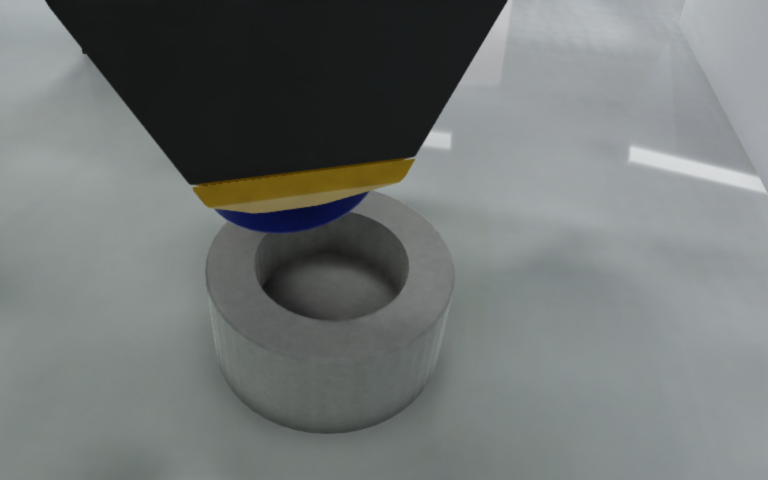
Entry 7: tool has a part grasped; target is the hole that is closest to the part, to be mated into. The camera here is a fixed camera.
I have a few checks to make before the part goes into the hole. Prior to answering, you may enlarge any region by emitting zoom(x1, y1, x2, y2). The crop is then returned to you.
zoom(10, 10, 480, 480)
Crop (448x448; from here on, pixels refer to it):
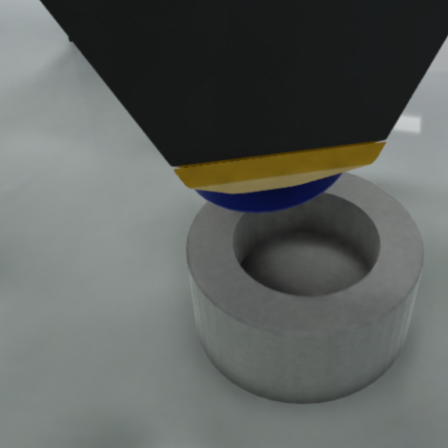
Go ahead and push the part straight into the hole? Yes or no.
No. Tilt the part's top 8° to the right and 3° away from the viewer, pivoting on its lower end. Move the part 11.0 mm to the right and 2.4 mm away from the viewer. Then push it straight in.
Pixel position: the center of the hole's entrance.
x=307, y=238
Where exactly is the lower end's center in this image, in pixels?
x=269, y=156
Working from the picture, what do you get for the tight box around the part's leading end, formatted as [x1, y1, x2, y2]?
[187, 106, 351, 216]
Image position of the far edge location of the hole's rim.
x=306, y=190
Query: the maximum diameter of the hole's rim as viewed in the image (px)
148
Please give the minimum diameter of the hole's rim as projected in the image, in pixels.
105
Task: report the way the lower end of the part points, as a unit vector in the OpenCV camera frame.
[0.06, 0.68, 0.73]
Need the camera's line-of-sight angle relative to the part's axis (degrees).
49
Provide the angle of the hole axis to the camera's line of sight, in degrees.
45
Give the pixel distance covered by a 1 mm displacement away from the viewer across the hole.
2.4
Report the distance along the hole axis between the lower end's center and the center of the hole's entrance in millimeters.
33.0 mm
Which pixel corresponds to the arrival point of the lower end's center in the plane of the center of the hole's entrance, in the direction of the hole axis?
x=270, y=244
